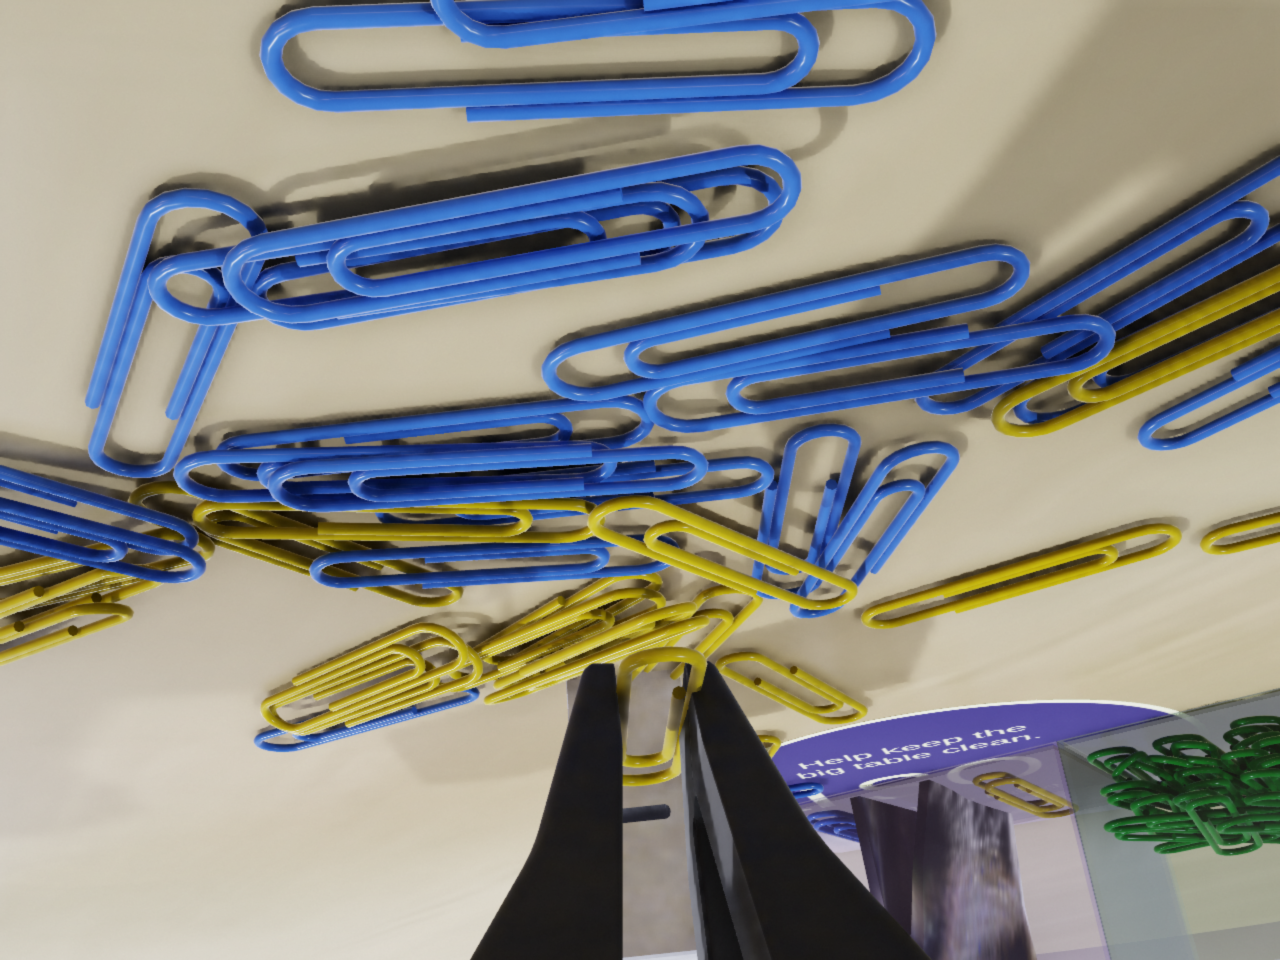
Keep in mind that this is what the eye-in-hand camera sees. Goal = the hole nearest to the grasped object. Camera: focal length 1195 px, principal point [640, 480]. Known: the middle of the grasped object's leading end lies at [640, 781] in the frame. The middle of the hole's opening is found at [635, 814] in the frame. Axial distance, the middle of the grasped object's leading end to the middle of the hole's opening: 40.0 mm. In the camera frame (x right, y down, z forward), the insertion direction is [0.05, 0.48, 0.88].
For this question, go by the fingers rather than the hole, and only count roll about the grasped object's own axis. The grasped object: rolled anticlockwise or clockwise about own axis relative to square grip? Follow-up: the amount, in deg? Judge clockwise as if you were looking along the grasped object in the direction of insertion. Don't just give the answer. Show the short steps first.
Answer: Across its leading end, its midline runs from [614, 783] to [667, 779]
Square in the fingers, that would run from [614, 782] to [667, 780]
So it's rolled about 2° anticlockwise
Answer: 2° anticlockwise
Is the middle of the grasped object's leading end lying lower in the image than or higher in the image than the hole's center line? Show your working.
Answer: Leading end at [640, 781], hole at [635, 814]
Gap along the axis ≈ 40.0 mm
Pushed straight in, it lands at [653, 842]
Its miss has a component of 28.3 px toward the bottom of the picture
Scale that way ≈ 6.07 px/mm
Offset = 28.3 / 6.07 = 4.7 mm
Answer: Lower
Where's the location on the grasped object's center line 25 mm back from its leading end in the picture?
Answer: [647, 727]
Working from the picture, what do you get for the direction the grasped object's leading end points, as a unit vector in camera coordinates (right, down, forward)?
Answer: [-0.03, 0.48, 0.88]
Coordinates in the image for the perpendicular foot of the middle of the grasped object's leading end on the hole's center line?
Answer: [619, 748]
